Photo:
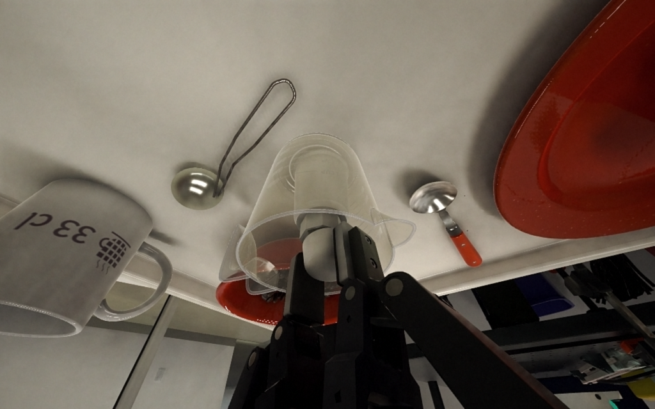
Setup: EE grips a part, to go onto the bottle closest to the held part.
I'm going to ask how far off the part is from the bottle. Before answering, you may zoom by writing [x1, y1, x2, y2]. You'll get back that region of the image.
[270, 180, 380, 290]
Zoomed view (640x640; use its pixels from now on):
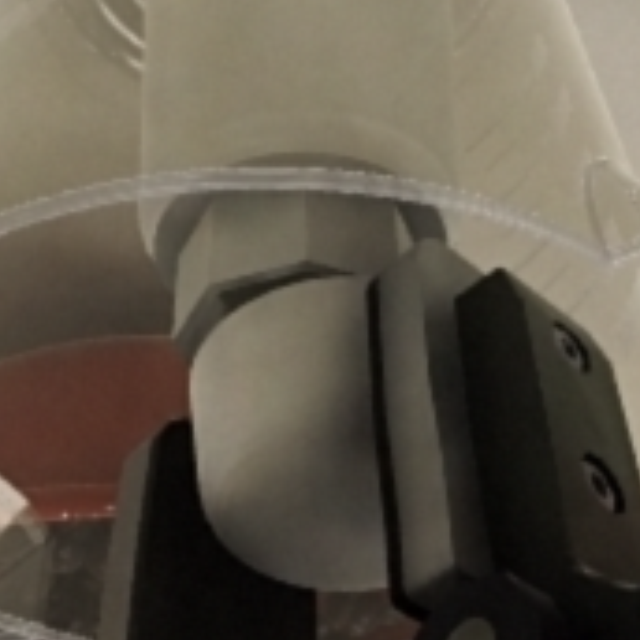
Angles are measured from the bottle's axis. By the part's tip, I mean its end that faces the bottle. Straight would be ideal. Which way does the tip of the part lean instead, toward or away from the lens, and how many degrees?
Away from the lens, 7°
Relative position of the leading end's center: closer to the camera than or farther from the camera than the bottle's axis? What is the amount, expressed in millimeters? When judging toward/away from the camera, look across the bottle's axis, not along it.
Farther, 4.3 mm
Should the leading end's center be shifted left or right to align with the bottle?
Left
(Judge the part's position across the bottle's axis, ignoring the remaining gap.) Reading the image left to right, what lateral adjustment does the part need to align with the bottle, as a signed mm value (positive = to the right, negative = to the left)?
-4.4 mm
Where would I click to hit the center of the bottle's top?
(302, 343)
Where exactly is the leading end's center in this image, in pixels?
(345, 388)
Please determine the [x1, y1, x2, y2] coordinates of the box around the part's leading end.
[190, 276, 500, 485]
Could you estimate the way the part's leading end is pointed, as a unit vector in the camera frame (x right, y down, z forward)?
[-0.04, -0.61, 0.79]
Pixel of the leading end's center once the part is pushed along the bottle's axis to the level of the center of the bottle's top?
(345, 366)
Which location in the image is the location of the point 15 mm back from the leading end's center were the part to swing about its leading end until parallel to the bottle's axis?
(351, 521)
